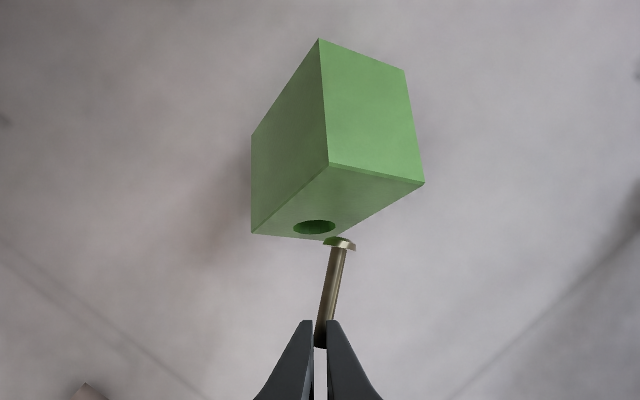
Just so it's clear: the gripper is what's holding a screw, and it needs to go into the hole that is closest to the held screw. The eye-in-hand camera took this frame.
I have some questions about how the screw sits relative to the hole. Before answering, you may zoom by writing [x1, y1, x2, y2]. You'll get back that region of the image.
[250, 190, 440, 380]
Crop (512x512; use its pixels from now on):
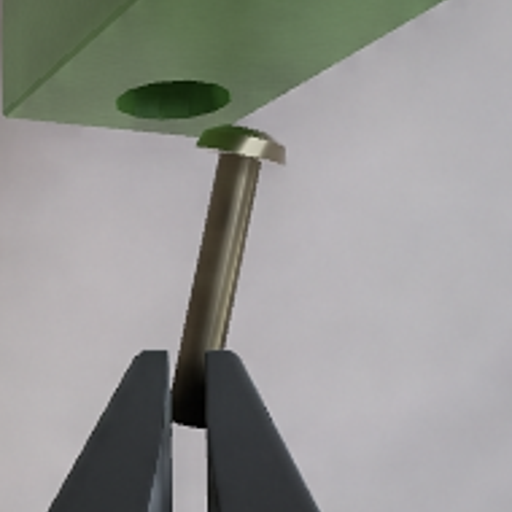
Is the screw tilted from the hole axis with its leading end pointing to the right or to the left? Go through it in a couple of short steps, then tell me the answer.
Leading end at [246, 129]
30 mm back along its center line: [189, 412]
If it were straight, that would be at [272, 422]
The difference has a component of 82.4 px to the left
At about 9.91 px/mm, that's 82.4 / 9.91 = 8.3 mm
Its rear end leans asin(8.3 / 30) = 16° that way, so its leading end points to the right
Answer: right
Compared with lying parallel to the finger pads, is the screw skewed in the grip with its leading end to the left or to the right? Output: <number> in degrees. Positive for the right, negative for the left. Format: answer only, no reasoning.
13
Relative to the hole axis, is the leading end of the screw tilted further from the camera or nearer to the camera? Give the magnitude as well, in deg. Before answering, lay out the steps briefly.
If it were straight, the screw would be seen about 73° from end-on
It's seen about 85° from end-on
Its rear end leans 85 - 73 = 12° further from the camera, so its leading end points nearer to the camera
Answer: 12 deg nearer
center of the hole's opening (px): [173, 101]
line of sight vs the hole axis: 71 deg
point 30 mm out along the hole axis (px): [191, 379]
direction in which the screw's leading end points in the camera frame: [0.21, -0.96, 0.17]
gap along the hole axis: 4.8 mm
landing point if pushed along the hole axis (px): [242, 88]
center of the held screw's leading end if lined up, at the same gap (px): [176, 142]
